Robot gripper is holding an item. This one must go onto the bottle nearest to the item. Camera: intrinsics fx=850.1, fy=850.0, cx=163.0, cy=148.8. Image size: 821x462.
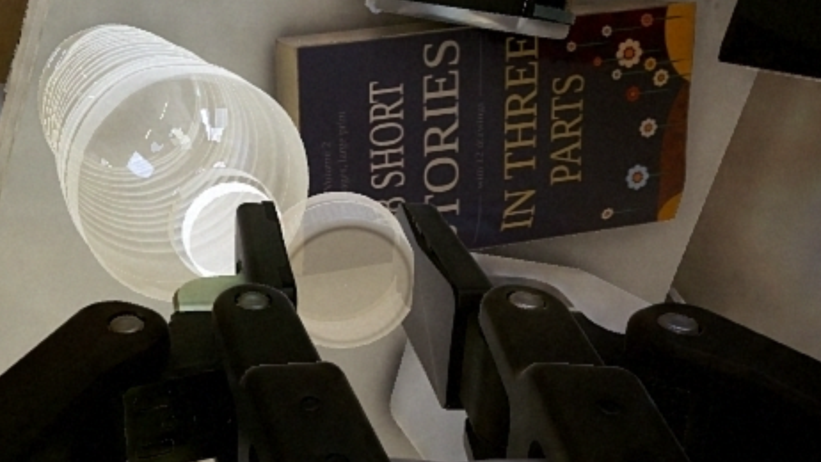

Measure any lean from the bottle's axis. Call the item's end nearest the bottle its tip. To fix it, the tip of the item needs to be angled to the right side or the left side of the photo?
It needs to be angled to the left side.
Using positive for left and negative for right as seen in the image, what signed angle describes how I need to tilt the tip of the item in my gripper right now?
12°
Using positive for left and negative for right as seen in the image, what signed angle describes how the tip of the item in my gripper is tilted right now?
-12°
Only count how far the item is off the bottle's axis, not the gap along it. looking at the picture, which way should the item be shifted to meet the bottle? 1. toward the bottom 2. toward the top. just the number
1
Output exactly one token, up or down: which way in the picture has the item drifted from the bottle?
up
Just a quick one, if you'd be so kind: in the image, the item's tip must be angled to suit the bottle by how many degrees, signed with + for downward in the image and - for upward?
+5°
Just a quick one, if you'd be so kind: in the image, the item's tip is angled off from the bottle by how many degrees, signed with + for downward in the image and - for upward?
-5°
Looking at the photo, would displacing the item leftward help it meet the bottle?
Yes
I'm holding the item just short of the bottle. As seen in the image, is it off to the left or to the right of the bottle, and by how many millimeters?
To the right, 13 mm
